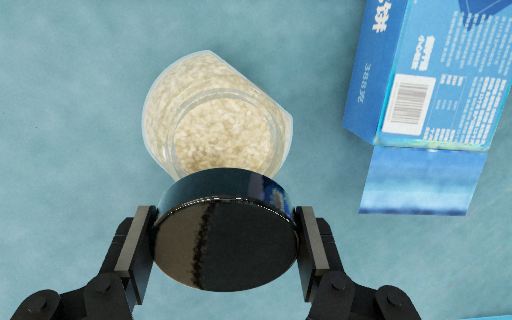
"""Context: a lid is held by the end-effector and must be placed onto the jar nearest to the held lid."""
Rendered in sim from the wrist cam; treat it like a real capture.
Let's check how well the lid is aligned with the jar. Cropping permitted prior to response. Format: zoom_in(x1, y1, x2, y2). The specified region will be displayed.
zoom_in(40, 0, 340, 300)
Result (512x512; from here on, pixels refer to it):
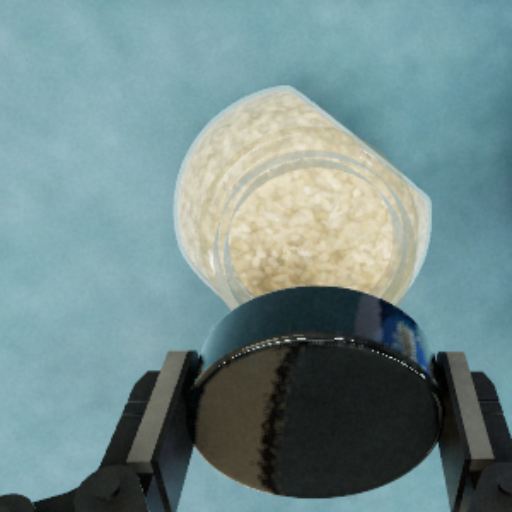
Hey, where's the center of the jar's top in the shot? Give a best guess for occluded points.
(317, 259)
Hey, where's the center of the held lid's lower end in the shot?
(319, 375)
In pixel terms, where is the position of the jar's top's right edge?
(416, 239)
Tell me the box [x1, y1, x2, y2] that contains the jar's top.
[214, 158, 416, 349]
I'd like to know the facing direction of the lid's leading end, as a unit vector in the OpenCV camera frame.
[-0.04, -0.60, 0.80]
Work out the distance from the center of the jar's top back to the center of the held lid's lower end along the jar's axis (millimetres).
20.0 mm
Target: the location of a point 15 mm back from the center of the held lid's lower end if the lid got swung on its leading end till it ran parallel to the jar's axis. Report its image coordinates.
(324, 404)
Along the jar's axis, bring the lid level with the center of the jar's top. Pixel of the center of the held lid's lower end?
(314, 344)
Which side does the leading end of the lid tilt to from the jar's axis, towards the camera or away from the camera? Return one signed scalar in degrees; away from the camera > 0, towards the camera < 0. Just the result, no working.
-16
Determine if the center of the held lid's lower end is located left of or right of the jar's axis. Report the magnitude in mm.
Left, 6.3 mm
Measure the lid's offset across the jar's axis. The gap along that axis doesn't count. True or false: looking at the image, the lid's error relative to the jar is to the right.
False
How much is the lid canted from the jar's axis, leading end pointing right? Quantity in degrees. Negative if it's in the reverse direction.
9
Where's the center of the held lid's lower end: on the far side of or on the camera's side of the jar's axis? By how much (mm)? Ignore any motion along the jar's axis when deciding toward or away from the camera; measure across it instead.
Far side, 27.5 mm
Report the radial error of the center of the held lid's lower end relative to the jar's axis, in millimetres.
28.2 mm
